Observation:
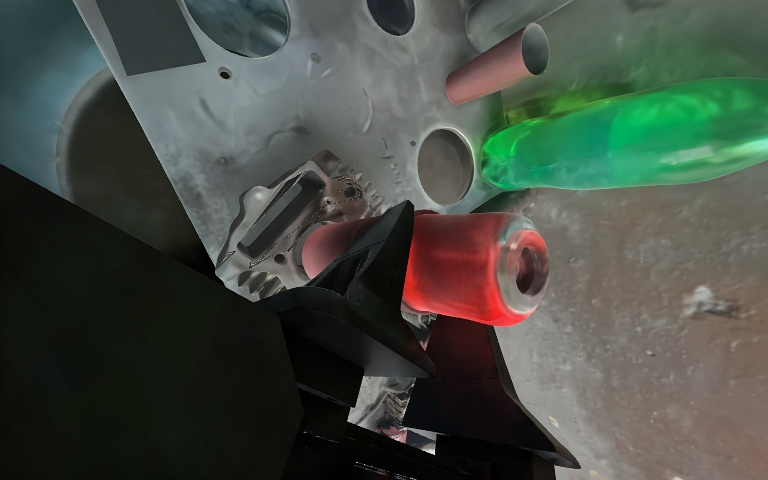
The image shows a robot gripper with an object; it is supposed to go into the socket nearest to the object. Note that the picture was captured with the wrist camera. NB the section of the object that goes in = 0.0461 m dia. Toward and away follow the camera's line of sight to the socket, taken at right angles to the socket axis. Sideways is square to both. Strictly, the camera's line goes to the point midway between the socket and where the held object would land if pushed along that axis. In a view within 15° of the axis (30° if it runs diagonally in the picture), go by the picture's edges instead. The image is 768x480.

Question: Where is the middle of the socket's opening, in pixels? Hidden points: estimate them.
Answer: [328, 253]

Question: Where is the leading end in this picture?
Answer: [333, 255]

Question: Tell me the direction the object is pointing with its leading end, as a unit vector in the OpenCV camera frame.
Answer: [-0.59, 0.02, 0.80]

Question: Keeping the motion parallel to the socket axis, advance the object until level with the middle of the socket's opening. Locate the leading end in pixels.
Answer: [328, 253]

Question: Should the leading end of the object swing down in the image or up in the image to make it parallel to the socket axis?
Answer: Up

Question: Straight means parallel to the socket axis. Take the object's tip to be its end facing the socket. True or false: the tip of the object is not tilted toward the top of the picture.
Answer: True

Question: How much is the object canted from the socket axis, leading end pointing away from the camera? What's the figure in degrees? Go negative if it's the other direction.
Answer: -2

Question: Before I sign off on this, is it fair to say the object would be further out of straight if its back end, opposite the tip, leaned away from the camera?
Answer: Yes
